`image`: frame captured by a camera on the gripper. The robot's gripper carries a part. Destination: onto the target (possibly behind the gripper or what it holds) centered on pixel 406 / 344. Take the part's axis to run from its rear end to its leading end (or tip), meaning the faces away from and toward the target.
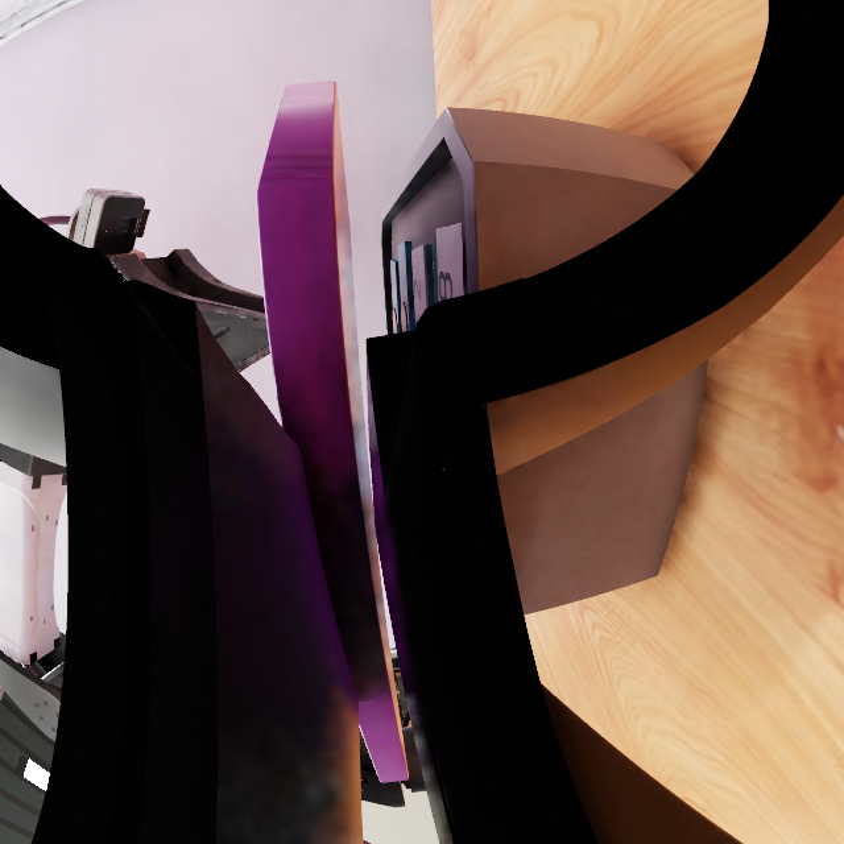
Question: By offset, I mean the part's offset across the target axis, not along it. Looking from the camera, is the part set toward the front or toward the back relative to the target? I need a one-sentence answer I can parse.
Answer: It is set toward the front.
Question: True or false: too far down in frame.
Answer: True
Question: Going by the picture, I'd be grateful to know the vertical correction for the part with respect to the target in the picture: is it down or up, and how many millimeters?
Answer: Up, 17 mm
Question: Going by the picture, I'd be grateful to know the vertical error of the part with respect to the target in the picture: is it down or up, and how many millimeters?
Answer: Down, 17 mm
